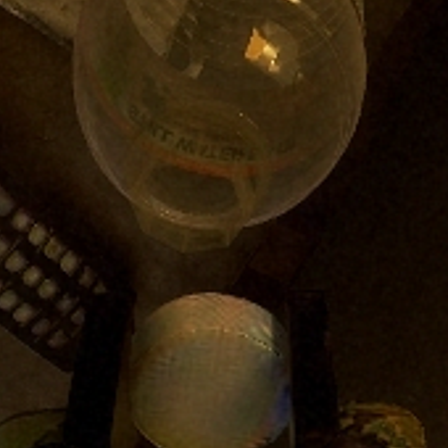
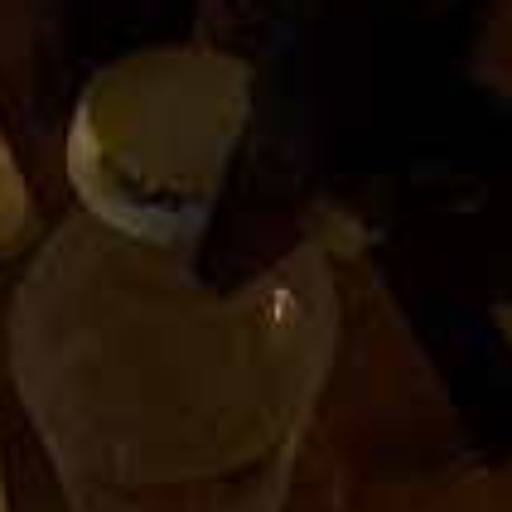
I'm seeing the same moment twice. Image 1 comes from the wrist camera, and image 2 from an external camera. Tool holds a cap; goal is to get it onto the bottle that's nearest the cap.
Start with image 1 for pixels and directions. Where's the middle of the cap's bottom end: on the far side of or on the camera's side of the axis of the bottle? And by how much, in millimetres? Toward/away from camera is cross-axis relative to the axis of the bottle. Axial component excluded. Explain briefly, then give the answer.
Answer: Image 1: leading end at (211, 362), bottle at (189, 205)
Image 2: leading end at (180, 161), bottle at (183, 215)
Let g be the gap along the axis, d the offset away from image 1's camera, and s the offset to the right in image 1
s ≈ 9.7 mm
In image 1 it looks 25.3 mm out along the axis: 0.62 g + 0.78 d - 0.03 s = 25.3
In image 2 it looks 7.9 mm out along the axis: 0.51 g - 0.4 d - 0.76 s = 7.9
Solving: g = 34.3 mm, d = 5.5 mm
=> 5.5 mm to the far side
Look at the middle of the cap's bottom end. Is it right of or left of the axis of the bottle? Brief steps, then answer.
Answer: Leading end at (211, 362), bottle at (189, 205)
Gap along the axis ≈ 34.3 mm
Pushed straight on, it lands at (233, 238)
Its miss has a component of 49.9 px right
Scale that way ≈ 5.16 px/mm
Offset = 49.9 / 5.16 = 9.7 mm
=> right
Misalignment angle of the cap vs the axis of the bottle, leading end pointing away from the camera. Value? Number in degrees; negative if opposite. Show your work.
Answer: If it were straight, the cap would be seen about 46° from end-on
It's seen about 37° from end-on
Its back end leans 46 - 37 = 9° towards the camera, so its leading end points away from the camera
=> 9
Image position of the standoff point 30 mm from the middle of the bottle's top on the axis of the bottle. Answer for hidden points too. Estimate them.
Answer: (164, 311)
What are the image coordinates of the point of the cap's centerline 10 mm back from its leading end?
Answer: (210, 398)
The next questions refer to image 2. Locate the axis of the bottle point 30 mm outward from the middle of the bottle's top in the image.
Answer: (183, 117)
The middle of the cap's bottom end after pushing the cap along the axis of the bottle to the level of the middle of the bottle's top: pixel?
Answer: (181, 269)
